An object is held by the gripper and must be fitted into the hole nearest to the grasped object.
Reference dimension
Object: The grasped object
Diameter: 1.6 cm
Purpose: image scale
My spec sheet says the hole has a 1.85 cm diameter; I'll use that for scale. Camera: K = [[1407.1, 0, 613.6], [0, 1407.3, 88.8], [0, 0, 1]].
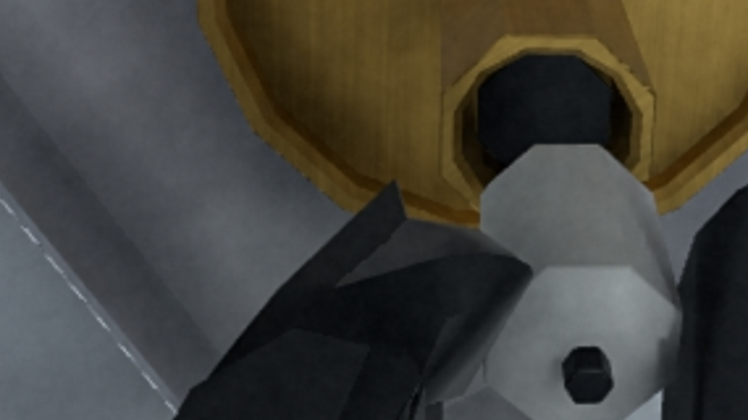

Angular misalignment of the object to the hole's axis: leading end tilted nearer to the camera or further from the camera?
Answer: Nearer
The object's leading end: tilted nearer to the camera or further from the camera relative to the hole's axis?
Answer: Nearer
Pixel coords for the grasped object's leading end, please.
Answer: [563, 208]
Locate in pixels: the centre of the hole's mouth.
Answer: [547, 136]
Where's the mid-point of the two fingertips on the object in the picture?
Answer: [578, 222]
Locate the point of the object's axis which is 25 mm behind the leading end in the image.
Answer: [586, 372]
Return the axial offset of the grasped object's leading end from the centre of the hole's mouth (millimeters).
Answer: 17.5 mm
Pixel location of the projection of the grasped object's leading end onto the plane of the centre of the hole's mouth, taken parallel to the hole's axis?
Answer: [551, 135]
